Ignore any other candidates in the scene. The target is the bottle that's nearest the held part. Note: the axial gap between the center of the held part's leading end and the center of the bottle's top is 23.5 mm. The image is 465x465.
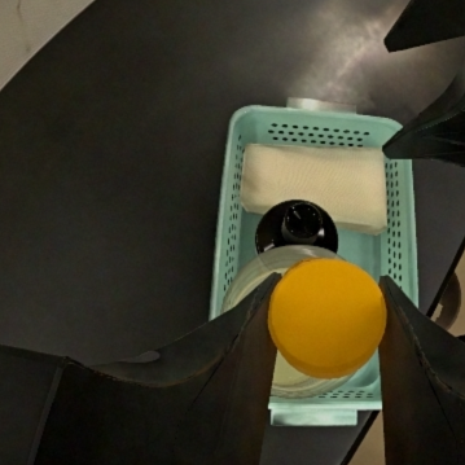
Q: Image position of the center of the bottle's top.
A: (320, 293)
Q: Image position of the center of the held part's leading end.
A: (327, 325)
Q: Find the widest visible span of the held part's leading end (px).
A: 108 px
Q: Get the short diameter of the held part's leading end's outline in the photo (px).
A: 103 px
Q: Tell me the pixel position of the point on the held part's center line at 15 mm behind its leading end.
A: (326, 312)
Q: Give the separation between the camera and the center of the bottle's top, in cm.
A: 16.0 cm
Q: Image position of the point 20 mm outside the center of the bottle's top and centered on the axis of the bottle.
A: (329, 282)
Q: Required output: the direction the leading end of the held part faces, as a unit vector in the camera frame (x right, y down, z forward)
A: [0.04, 0.43, 0.90]
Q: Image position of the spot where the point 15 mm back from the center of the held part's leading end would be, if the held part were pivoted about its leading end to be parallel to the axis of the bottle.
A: (336, 320)
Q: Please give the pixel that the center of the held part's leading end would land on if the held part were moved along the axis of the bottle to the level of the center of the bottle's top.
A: (316, 332)
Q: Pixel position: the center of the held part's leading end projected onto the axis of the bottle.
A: (331, 280)
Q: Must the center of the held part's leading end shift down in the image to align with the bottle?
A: No
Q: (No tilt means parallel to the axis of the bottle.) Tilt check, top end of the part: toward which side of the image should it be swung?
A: Right
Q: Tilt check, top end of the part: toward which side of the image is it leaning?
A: Left
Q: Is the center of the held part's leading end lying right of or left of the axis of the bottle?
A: Left
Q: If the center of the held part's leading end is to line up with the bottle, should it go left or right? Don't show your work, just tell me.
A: Right
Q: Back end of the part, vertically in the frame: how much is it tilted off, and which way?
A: 8°, up
